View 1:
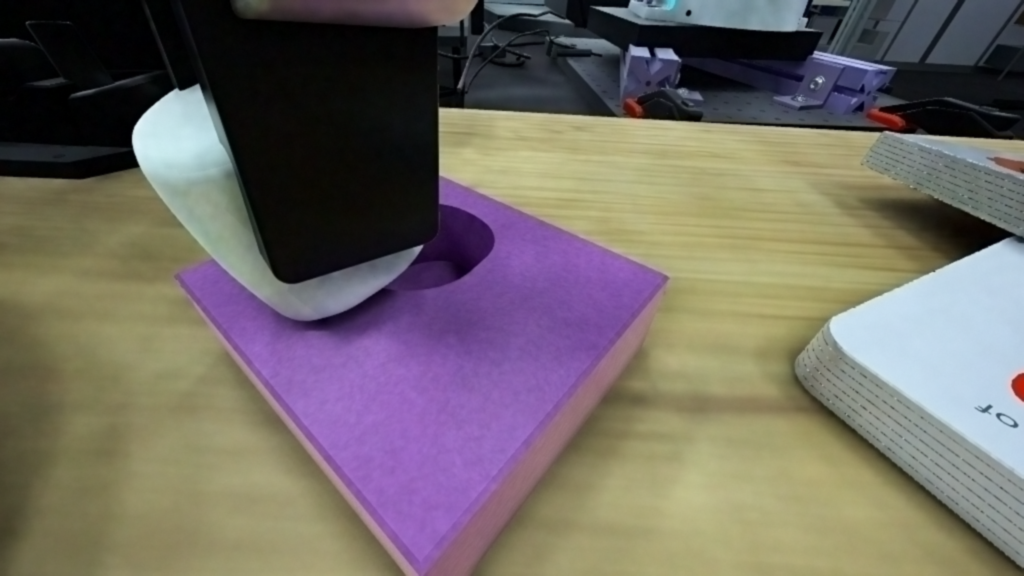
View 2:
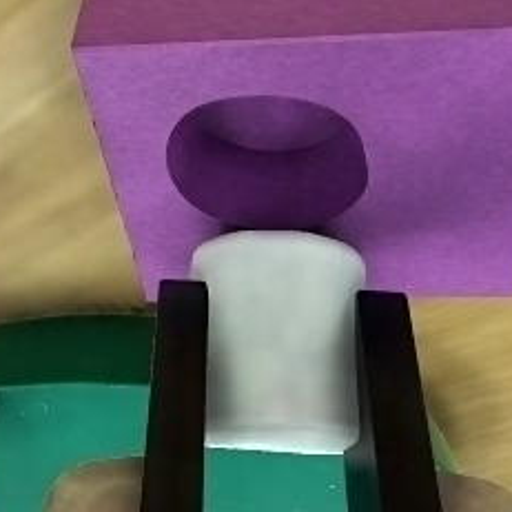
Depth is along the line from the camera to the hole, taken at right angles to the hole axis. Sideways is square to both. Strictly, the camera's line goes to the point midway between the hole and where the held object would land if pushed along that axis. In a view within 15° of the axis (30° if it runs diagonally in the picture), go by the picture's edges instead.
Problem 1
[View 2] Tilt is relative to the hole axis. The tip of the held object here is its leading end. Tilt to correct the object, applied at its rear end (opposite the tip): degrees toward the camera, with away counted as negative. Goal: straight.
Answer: 17°
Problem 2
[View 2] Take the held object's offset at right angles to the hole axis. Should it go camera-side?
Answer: Yes.
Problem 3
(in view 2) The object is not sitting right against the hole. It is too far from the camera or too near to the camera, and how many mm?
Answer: Too far from the camera, by 15.6 mm.
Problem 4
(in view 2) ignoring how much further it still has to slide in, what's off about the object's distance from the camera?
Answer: it's too far
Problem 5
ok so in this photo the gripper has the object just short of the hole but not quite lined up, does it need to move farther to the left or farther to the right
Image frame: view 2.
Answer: farther to the left
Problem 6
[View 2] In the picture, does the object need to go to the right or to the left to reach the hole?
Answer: It needs to go to the left.
